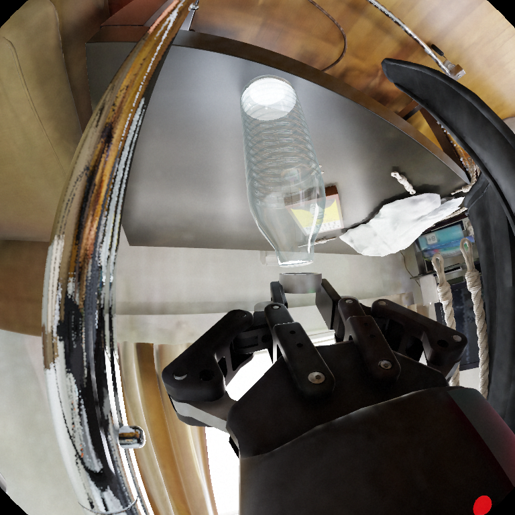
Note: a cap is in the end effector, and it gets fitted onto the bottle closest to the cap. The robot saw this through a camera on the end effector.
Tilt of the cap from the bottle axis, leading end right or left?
Right
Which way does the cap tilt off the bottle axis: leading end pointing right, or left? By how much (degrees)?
6.8 deg right
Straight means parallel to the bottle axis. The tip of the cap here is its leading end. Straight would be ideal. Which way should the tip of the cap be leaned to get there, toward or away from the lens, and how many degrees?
Away from the lens, 14.0°
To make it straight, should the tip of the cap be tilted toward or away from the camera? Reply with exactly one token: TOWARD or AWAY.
AWAY
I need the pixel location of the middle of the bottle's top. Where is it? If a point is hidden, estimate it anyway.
(296,263)
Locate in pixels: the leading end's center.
(300,273)
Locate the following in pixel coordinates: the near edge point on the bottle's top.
(295,258)
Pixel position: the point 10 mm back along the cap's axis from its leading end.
(300,287)
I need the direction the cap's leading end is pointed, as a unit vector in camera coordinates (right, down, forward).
[-0.02, -1.00, 0.02]
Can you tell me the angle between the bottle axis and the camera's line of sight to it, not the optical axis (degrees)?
76.5
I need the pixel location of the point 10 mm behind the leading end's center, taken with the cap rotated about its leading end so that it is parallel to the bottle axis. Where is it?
(302,287)
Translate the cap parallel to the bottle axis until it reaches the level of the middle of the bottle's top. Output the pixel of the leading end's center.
(298,262)
